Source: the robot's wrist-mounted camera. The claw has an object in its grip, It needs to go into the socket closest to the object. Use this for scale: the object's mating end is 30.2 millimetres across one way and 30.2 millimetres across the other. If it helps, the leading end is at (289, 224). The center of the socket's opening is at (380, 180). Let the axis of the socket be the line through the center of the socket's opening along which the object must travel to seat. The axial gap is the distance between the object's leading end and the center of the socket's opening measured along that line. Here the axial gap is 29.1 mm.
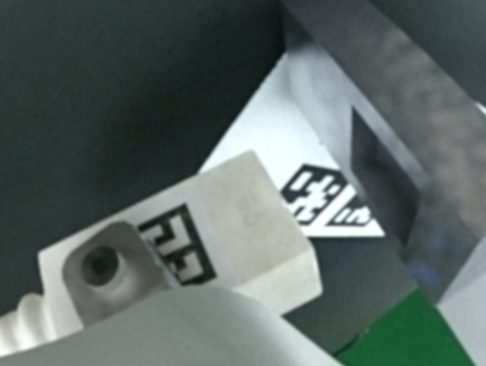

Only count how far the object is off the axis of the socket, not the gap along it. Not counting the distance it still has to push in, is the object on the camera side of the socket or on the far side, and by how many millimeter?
On the camera side, 8.8 mm.
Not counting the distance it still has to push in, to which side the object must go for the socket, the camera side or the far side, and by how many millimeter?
To the far side, 8.8 mm.
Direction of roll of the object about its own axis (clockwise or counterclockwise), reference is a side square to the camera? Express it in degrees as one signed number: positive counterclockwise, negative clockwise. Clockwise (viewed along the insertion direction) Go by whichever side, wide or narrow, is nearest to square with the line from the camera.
+26.3
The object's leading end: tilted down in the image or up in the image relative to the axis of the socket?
Up
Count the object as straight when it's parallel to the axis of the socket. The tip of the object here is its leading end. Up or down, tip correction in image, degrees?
Down 1.6°
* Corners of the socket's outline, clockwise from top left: (351, 102), (422, 193), (405, 249), (350, 170)
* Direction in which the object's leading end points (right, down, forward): [0.88, -0.43, 0.21]
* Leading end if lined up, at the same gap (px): (286, 226)
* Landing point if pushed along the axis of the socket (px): (390, 174)
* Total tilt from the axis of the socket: 1.7°
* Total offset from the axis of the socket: 8.8 mm
